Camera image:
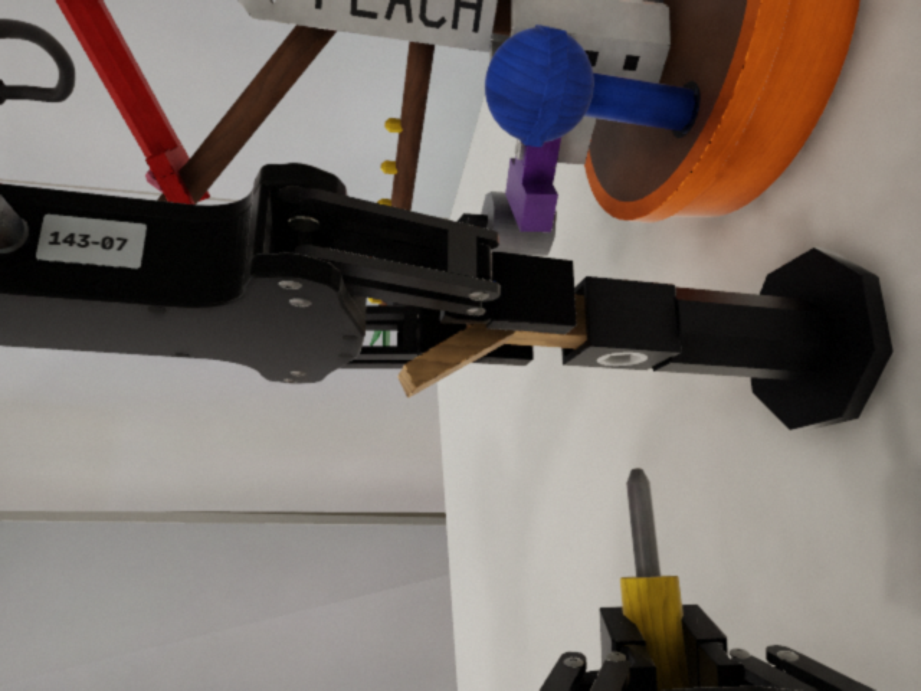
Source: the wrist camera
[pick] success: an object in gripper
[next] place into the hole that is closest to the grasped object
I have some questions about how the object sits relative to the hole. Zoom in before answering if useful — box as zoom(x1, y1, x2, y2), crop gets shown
zoom(510, 300, 830, 620)
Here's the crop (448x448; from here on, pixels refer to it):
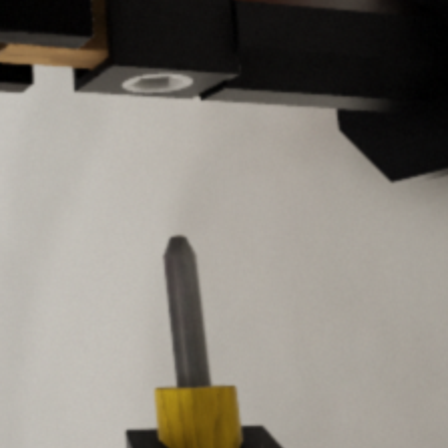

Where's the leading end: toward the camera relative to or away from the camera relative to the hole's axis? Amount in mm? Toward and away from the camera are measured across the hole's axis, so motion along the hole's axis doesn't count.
Away, 5.9 mm

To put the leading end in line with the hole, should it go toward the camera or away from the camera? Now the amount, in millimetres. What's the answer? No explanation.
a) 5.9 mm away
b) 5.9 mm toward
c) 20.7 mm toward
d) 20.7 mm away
b

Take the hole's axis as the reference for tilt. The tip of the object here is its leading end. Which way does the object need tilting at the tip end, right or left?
Right

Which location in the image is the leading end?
(177, 236)

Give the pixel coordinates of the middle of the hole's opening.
(157, 83)

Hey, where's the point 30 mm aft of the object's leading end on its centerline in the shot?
(195, 397)

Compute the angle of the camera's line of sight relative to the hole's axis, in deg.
75 degrees

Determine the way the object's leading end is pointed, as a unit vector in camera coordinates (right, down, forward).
[-0.03, -0.95, 0.30]

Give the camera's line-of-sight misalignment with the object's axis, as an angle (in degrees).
84 degrees

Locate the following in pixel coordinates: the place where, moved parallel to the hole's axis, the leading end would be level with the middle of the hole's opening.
(166, 90)

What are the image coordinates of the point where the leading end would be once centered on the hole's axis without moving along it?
(167, 233)

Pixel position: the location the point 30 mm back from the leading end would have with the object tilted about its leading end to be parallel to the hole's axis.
(189, 397)

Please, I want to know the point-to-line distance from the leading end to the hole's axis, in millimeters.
6.2 mm
